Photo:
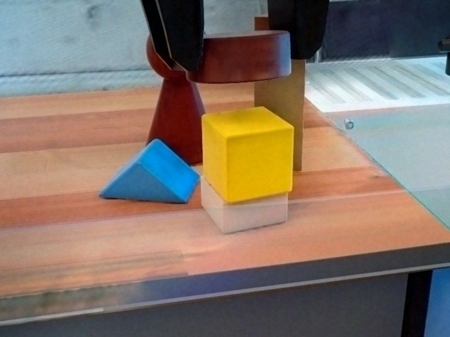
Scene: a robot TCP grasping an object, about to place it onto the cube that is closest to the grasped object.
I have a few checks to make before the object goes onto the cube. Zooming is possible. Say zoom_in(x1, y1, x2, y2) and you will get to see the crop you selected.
zoom_in(140, 0, 320, 180)
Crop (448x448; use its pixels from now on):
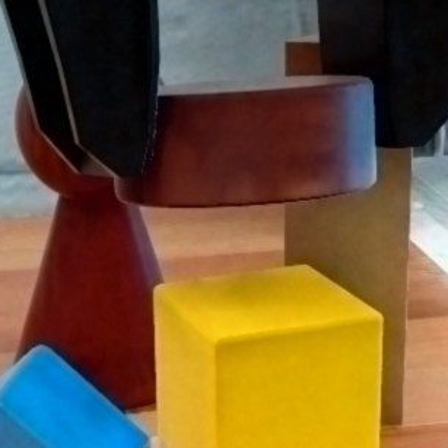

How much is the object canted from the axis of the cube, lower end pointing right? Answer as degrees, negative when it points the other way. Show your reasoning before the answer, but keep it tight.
Lower end at (245, 191)
10 mm back along its center line: (242, 127)
If it were straight, that would be at (245, 128)
The difference has a component of 3.4 px left
At about 6.47 px/mm, that's 3.4 / 6.47 = 0.5 mm
Its top leans asin(0.5 / 10) = 3° that way, so its lower end points right
Final answer: +3

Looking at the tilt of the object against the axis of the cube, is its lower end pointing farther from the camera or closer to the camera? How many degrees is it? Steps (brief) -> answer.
Lower end at (245, 191)
10 mm back along its center line: (242, 127)
If it were straight, that would be at (245, 128)
The difference has a component of 2.2 px farther from the camera
At about 1.46 px/mm, that's 2.2 / 1.46 = 1.5 mm
Its top leans asin(1.5 / 10) = 9° that way, so its lower end points closer to the camera
Final answer: 9° closer

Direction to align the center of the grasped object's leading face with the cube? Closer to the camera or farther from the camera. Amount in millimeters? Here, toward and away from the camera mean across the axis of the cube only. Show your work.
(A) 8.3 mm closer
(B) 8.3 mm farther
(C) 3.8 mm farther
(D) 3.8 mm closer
Lower end at (245, 191), cube at (264, 297)
Gap along the axis ≈ 16.3 mm
Pushed straight on, it lands at (246, 290)
Its miss has a component of 7.6 px farther from the camera
Scale that way ≈ 2.02 px/mm
Offset = 7.6 / 2.02 = 3.8 mm
Final answer: D

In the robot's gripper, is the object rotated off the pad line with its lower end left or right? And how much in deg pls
0°

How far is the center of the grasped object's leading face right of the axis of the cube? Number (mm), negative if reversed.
-2.9

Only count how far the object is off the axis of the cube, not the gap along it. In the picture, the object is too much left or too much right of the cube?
Too much left

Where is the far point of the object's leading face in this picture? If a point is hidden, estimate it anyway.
(247, 178)

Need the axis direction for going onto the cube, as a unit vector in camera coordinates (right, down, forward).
[0.01, 0.92, 0.40]

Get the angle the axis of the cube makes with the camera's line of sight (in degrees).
71
